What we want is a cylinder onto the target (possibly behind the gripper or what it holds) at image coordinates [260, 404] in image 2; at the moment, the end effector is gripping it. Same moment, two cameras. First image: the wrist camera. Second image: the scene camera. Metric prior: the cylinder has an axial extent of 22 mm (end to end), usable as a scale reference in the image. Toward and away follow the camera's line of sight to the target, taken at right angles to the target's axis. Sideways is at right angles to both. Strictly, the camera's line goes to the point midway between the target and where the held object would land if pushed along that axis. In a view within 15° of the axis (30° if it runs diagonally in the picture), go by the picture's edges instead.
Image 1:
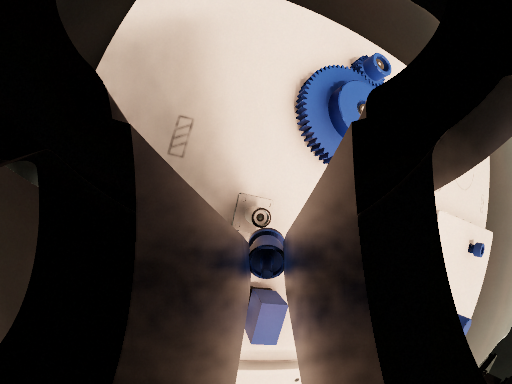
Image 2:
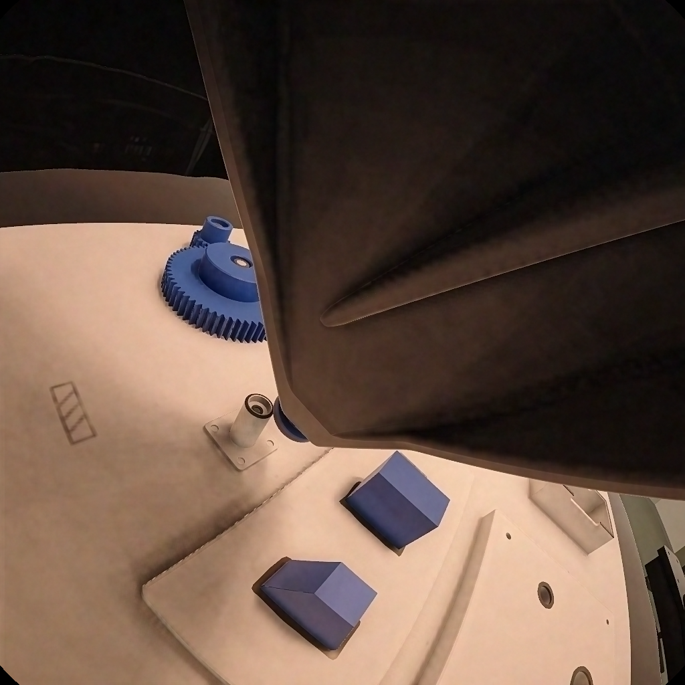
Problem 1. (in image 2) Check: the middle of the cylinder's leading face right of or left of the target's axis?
right
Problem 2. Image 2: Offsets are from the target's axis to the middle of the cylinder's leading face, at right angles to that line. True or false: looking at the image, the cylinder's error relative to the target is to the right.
True
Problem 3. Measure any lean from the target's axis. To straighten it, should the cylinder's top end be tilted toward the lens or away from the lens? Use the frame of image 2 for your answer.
Away from the lens, 18 degrees.
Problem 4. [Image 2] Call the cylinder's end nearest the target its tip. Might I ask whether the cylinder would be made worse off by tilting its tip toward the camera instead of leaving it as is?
No
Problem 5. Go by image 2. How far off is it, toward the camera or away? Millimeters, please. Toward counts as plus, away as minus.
+1 mm
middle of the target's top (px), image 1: (261, 217)
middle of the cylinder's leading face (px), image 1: (266, 244)
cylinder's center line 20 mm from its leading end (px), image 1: (266, 270)
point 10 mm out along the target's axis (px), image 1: (268, 220)
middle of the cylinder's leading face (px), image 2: (298, 415)
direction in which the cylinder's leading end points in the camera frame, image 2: [-0.55, 0.47, 0.69]
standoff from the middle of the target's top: 5 mm
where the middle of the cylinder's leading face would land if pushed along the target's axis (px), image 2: (290, 427)
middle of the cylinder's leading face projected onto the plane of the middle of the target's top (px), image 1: (263, 241)
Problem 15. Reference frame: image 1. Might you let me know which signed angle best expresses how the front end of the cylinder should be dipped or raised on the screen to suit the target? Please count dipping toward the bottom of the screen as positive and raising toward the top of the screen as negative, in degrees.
+19°
